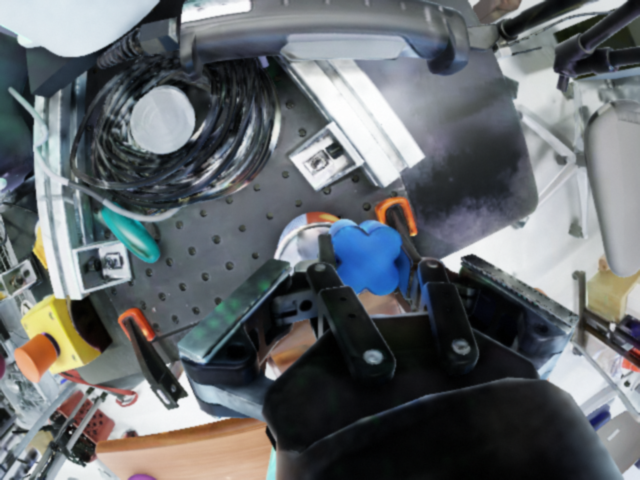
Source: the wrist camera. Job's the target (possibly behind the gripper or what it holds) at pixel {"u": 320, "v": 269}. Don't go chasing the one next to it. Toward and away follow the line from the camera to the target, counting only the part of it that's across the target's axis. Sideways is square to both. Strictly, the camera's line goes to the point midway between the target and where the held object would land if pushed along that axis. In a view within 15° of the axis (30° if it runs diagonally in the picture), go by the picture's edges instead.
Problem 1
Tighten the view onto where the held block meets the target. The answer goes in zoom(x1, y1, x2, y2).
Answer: zoom(220, 130, 470, 380)
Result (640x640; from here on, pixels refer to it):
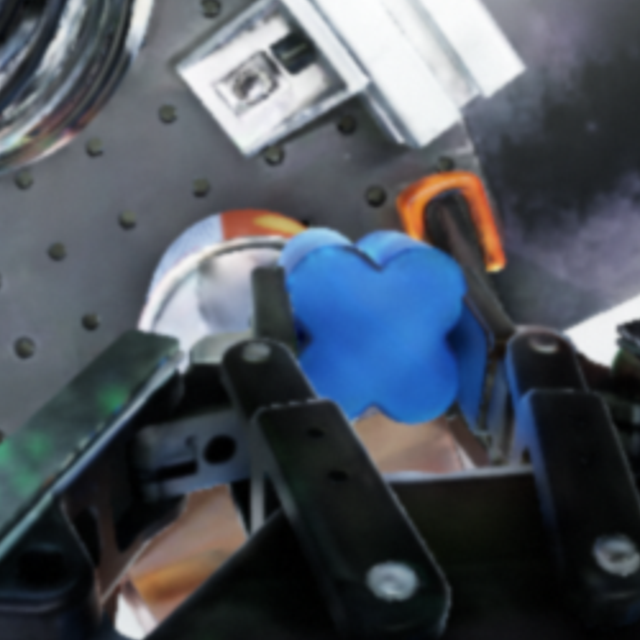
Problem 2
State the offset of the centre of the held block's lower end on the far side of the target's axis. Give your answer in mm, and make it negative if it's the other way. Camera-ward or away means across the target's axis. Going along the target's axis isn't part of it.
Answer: -5.5
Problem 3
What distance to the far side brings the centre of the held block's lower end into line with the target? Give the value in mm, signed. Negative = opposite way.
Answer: 5.5
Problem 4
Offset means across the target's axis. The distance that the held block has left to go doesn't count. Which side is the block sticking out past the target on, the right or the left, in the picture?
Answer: right
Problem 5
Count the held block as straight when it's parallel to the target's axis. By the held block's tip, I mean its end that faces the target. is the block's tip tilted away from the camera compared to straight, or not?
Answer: yes
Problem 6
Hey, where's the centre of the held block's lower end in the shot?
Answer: (350, 302)
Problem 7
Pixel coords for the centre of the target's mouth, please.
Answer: (258, 358)
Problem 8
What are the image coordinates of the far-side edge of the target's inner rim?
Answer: (302, 448)
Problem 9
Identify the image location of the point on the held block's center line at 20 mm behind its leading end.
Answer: (362, 318)
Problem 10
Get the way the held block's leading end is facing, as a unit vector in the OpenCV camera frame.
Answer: [-0.01, -0.15, 0.99]
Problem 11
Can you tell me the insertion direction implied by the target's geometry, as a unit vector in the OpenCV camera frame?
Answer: [-0.07, -0.22, 0.97]
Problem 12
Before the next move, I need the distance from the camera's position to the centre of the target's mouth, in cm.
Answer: 20.5 cm
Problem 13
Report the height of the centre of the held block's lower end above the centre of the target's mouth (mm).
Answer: 7.5 mm
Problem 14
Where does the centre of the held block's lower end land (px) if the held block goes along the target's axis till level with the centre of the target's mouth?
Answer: (345, 295)
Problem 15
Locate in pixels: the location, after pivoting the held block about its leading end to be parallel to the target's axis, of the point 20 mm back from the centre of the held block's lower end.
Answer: (367, 325)
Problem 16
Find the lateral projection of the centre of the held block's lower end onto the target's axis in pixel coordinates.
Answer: (260, 367)
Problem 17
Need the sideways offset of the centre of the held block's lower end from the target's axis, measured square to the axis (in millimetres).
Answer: 27.8 mm
